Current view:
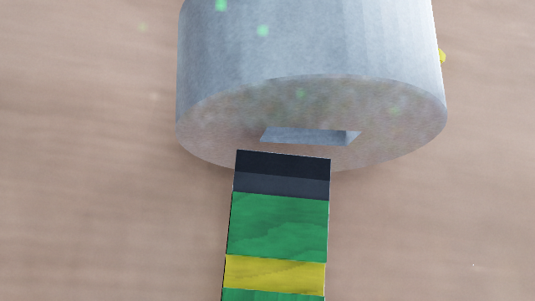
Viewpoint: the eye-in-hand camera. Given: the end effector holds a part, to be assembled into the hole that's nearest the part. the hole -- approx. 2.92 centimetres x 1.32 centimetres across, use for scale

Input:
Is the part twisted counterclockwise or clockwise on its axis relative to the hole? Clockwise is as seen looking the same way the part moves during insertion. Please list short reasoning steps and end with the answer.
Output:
Across its leading end, its midline runs from (236, 154) to (327, 164)
Matched to the hole, that would run from (236, 152) to (326, 166)
So it's rolled about 8° counterclockwise
Answer: Counterclockwise
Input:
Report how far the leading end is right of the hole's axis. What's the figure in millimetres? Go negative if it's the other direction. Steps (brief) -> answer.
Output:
Leading end at (282, 159), hole at (309, 136)
Gap along the axis ≈ 7.1 mm
Pushed straight in, it lands at (281, 137)
Its miss has a component of 28.2 px left
Scale that way ≈ 3.26 px/mm
Offset = 28.2 / 3.26 = 8.7 mm
Answer: -8.7
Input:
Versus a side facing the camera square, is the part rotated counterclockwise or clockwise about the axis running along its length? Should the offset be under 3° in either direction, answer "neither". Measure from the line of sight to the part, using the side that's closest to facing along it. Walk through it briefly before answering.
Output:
Across its leading end, its midline runs from (236, 154) to (327, 164)
Square to the camera, that would run from (236, 156) to (328, 163)
So it's rolled about 5° clockwise
Answer: Clockwise
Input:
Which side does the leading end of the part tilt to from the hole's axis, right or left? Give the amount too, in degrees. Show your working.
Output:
Leading end at (282, 159)
30 mm back along its center line: (274, 259)
If it were straight, that would be at (286, 259)
The difference has a component of 11.4 px left
At about 3.51 px/mm, that's 11.4 / 3.51 = 3.2 mm
Its rear end leans asin(3.2 / 30) = 6° that way, so its leading end points right
Answer: Right, 6°
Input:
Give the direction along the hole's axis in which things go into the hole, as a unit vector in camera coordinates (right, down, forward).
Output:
[-0.03, -0.94, 0.33]
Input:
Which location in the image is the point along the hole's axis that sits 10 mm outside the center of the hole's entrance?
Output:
(311, 167)
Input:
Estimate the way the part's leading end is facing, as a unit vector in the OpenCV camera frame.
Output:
[0.08, -0.94, 0.33]
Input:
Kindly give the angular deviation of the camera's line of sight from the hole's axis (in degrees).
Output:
70°
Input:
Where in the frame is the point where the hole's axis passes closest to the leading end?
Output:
(310, 158)
